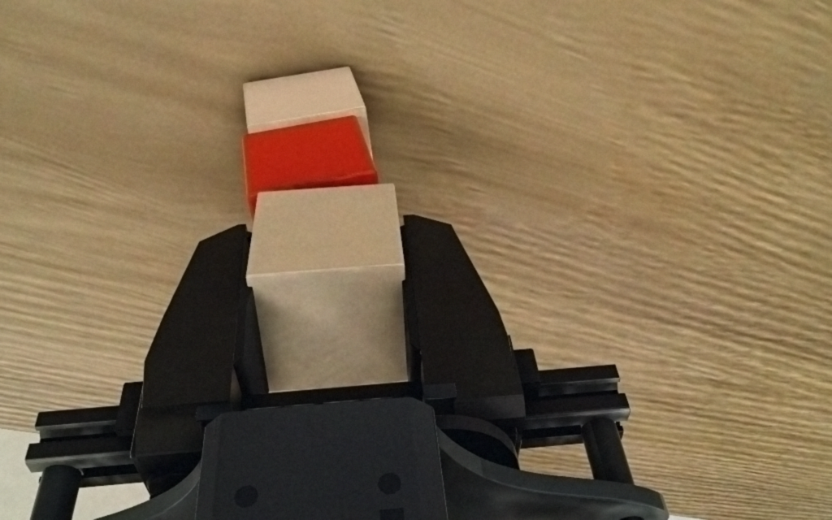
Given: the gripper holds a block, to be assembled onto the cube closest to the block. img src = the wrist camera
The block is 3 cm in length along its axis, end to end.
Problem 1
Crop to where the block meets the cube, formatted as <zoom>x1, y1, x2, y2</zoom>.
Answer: <zoom>190, 70, 460, 340</zoom>
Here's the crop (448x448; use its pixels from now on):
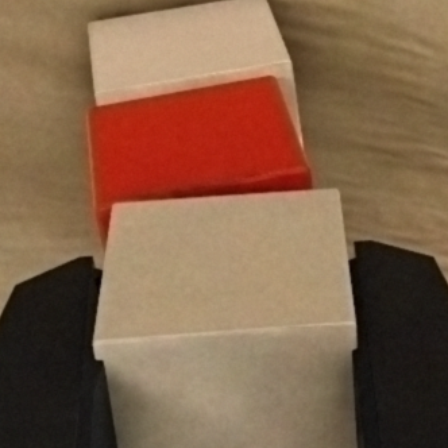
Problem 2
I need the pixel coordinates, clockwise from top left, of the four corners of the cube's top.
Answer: (89,207), (311,166), (335,335), (133,375)
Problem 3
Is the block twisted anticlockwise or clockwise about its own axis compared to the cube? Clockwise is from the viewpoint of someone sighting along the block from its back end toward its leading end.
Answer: Clockwise
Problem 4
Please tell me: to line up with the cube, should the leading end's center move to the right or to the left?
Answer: Left
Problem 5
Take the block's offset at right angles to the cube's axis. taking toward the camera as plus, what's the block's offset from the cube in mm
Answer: +1.5 mm
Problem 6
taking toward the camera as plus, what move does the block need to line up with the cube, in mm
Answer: -1.5 mm
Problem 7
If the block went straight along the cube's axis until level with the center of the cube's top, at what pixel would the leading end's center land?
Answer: (230,263)
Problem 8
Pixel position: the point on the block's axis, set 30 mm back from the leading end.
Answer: (236,434)
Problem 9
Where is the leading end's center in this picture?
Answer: (236,288)
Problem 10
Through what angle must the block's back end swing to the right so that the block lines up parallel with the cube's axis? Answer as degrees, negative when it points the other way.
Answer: 6.8
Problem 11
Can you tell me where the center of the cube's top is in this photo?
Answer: (219,275)
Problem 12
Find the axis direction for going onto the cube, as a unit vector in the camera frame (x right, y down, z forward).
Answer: [-0.21, -0.57, 0.79]
